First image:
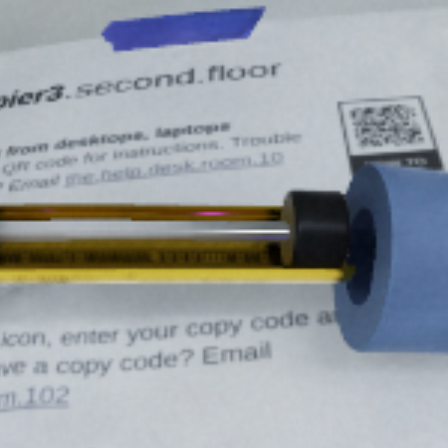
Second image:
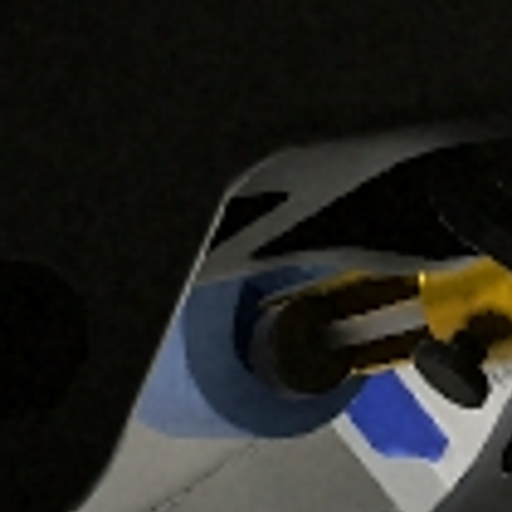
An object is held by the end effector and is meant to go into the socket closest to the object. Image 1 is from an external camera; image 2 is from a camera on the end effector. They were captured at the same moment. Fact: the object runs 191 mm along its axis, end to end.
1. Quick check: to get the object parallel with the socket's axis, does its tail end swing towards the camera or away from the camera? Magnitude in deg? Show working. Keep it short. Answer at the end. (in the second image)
Leading end at [294, 344]
50 mm back along its center line: [422, 307]
If it were straight, that would be at [418, 327]
The difference has a component of 7.2 px away from the camera
At about 6.48 px/mm, that's 7.2 / 6.48 = 1.1 mm
Its tail end leans asin(1.1 / 50) = 1° that way, so its leading end points towards the camera
Final answer: Towards, 1°
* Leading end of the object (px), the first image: [345, 237]
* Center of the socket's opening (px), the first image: [359, 257]
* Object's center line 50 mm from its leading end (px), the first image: [76, 234]
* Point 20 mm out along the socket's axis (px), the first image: [255, 250]
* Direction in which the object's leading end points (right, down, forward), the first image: [0.96, 0.00, 0.29]
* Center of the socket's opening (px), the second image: [285, 322]
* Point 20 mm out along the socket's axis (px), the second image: [328, 315]
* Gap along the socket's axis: 2.7 mm
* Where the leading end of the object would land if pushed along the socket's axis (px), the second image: [289, 344]
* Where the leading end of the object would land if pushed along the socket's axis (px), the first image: [359, 238]
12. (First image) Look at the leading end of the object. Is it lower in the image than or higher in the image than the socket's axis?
Higher
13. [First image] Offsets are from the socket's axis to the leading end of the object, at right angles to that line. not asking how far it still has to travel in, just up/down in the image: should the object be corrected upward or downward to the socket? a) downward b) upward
a
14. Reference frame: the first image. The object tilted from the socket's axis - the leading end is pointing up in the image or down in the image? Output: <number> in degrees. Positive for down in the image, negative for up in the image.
-3
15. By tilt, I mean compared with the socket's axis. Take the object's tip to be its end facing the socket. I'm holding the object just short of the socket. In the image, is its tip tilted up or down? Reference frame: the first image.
Up
